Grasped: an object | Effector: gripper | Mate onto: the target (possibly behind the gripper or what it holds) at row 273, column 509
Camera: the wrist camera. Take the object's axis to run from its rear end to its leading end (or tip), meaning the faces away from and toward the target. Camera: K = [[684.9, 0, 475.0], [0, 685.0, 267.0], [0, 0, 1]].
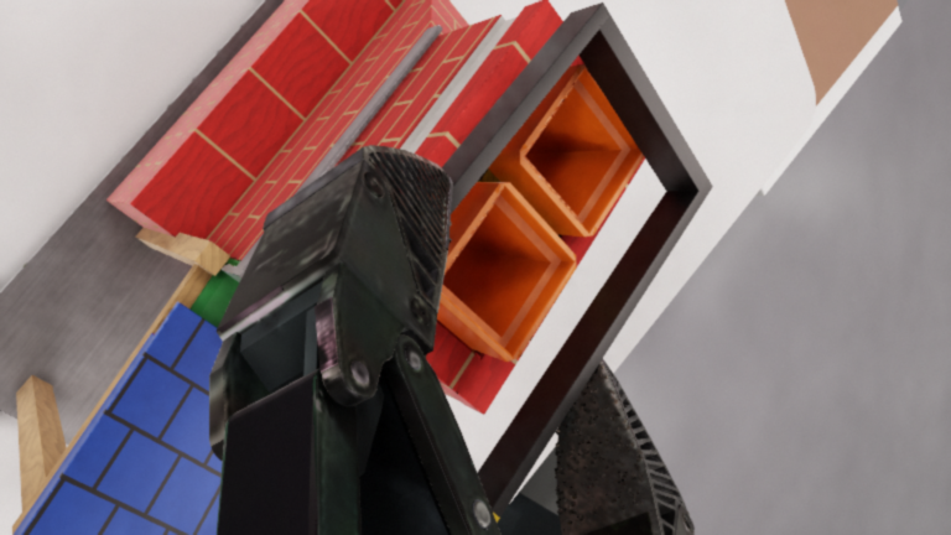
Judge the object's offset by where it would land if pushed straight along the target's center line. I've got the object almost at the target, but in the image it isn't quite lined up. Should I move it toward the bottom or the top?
top

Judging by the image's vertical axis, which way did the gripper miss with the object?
Down

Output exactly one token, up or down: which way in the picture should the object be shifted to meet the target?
up

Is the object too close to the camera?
Yes.

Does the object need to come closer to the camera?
No.

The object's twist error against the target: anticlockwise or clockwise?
The twist error is clockwise.

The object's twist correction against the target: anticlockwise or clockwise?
The twist correction is anticlockwise.

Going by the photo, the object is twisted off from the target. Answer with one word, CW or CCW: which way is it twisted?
CW
